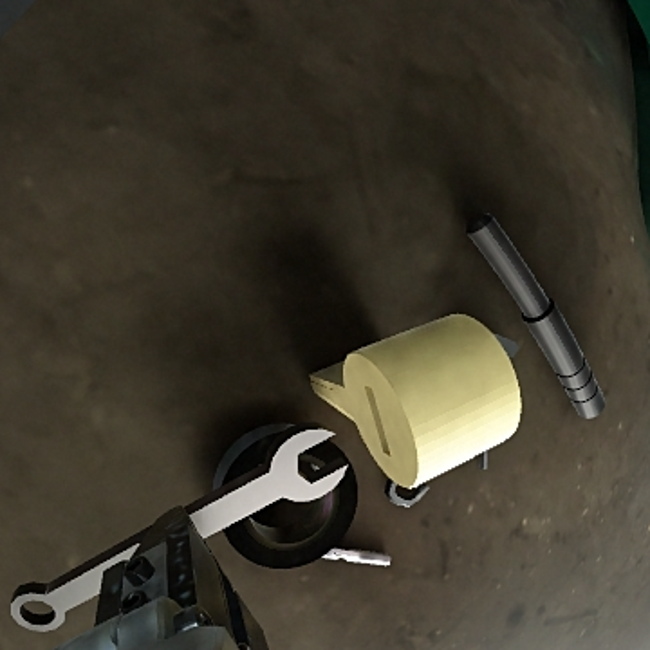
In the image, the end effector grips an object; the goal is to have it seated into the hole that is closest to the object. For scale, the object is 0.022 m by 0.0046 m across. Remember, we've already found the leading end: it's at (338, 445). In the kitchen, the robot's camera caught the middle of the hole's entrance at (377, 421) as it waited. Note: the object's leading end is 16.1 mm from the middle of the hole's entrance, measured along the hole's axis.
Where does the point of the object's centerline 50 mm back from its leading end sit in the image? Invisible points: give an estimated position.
(174, 533)
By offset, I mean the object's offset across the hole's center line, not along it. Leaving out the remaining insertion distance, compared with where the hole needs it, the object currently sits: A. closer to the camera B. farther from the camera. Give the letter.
A
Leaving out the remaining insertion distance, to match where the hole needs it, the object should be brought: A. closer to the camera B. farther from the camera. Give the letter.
B
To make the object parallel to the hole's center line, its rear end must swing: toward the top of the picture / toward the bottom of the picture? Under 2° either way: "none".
up
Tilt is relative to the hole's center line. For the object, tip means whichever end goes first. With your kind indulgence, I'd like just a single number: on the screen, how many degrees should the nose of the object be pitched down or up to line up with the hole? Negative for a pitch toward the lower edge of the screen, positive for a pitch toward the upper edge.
-3°
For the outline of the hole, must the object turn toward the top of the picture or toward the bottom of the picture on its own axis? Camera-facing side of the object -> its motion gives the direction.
up
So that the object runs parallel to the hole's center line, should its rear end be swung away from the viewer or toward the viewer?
toward
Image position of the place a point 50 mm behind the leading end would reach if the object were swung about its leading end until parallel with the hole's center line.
(167, 525)
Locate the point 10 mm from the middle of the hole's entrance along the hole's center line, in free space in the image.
(348, 435)
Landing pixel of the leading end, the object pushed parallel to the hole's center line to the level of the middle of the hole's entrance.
(389, 422)
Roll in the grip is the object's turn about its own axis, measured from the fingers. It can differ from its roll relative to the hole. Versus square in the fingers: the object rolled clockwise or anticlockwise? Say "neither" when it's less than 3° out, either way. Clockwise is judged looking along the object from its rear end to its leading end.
clockwise
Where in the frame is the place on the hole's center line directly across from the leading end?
(329, 443)
